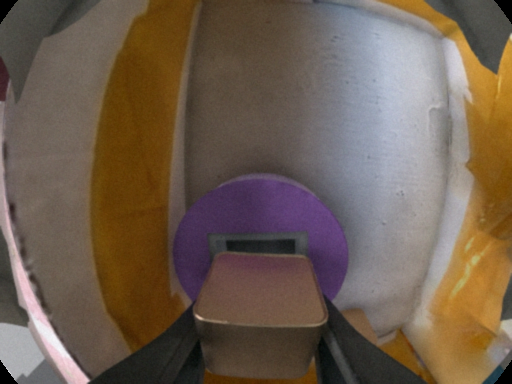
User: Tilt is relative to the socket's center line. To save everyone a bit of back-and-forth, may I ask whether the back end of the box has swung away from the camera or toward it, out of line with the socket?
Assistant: Away
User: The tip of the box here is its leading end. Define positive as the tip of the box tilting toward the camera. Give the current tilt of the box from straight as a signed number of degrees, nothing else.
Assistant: 4
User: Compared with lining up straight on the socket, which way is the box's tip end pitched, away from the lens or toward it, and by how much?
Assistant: Toward the lens, 4°
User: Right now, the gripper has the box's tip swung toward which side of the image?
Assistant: Left
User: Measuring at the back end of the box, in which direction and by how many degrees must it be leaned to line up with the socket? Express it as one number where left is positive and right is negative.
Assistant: +2°
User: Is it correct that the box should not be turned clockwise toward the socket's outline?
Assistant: Yes
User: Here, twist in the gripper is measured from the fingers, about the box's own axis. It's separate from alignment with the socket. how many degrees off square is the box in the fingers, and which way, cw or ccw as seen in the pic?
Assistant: 3° cw
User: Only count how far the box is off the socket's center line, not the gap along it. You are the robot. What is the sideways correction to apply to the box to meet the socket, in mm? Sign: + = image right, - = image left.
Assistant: -2.3 mm
